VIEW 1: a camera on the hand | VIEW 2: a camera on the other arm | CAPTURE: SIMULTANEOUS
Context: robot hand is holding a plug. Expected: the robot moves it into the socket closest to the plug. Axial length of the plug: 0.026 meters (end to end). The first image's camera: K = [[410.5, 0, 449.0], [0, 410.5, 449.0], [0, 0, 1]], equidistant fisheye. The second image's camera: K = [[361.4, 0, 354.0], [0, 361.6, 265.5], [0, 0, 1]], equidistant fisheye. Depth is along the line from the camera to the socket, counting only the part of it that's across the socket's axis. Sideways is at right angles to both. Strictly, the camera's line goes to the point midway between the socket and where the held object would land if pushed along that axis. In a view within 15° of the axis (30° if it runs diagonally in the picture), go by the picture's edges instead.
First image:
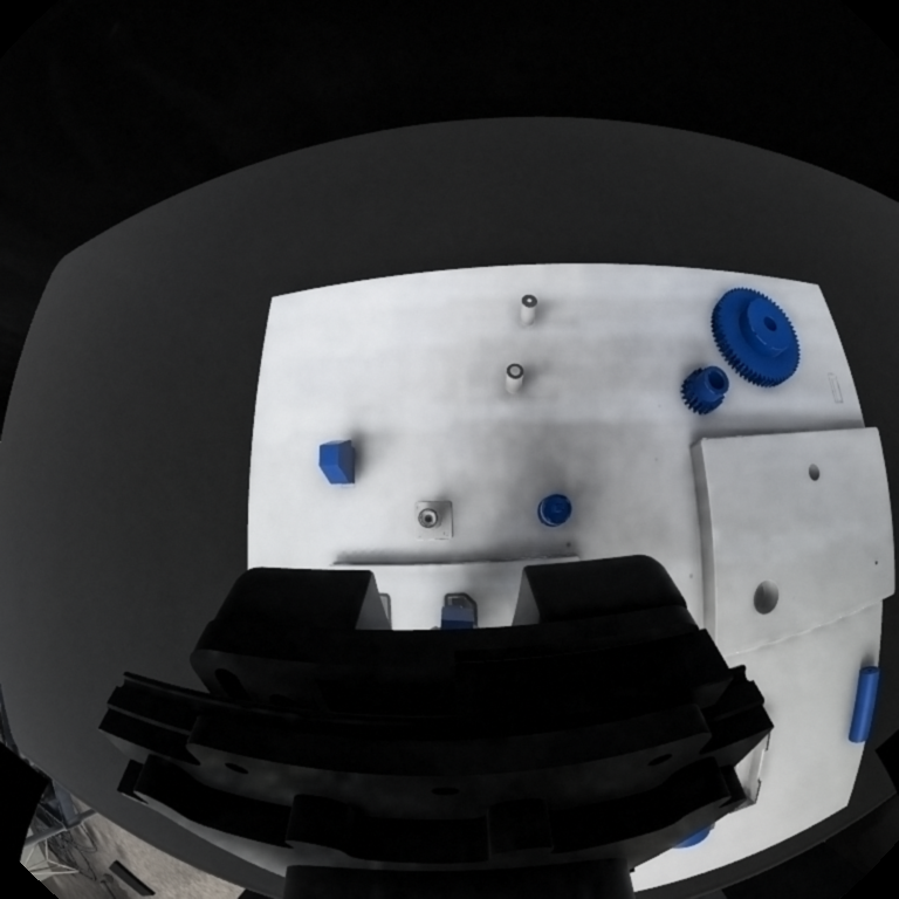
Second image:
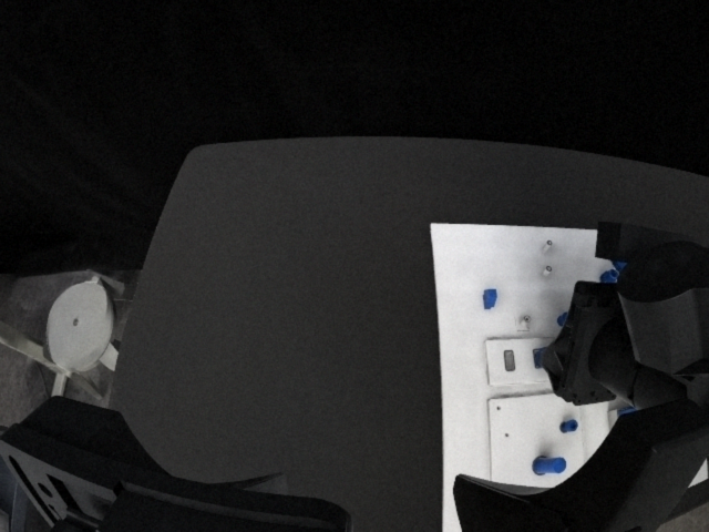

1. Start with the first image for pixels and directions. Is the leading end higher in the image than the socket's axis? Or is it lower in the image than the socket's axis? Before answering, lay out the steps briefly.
Leading end at [454, 622], socket at [460, 618]
Gap along the axis ≈ 2.5 mm
Pushed straight in, it lands at [455, 621]
Its miss has a component of 3.4 px toward the bottom of the picture
Scale that way ≈ 2.18 px/mm
Offset = 3.4 / 2.18 = 1.6 mm
=> Lower
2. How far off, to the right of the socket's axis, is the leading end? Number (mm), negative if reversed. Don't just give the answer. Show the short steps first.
Leading end at [454, 622], socket at [460, 618]
Gap along the axis ≈ 2.5 mm
Pushed straight in, it lands at [455, 621]
Its miss has a component of 4.8 px left
Scale that way ≈ 2.27 px/mm
Offset = 4.8 / 2.27 = 2.1 mm
=> -2.1
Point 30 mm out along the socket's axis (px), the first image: [453, 632]
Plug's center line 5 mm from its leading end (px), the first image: [455, 626]
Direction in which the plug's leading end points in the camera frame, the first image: [0.00, 0.07, 1.00]
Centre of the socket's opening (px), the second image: [539, 358]
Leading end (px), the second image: [538, 359]
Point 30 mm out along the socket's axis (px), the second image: [550, 350]
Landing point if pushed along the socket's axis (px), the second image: [537, 360]
